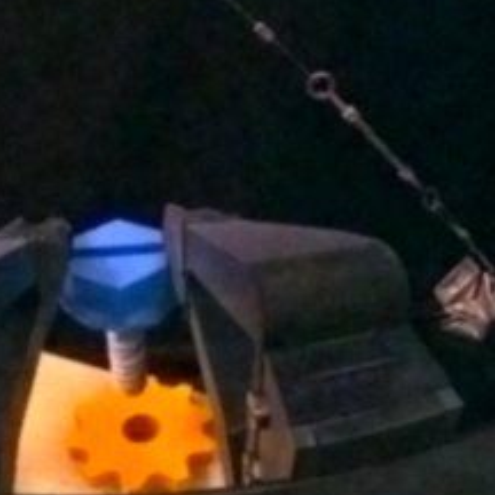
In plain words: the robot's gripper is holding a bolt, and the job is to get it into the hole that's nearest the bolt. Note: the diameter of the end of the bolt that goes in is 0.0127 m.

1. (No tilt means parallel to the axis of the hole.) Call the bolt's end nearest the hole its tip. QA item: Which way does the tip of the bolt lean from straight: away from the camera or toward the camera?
The tip leans 7° away from the camera.

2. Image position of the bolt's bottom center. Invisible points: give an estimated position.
[130, 383]

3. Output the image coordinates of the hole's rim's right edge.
[160, 425]

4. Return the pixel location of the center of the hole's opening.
[141, 427]

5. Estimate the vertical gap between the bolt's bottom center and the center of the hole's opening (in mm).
25.1

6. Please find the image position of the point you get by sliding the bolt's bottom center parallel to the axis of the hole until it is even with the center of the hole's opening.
[135, 428]
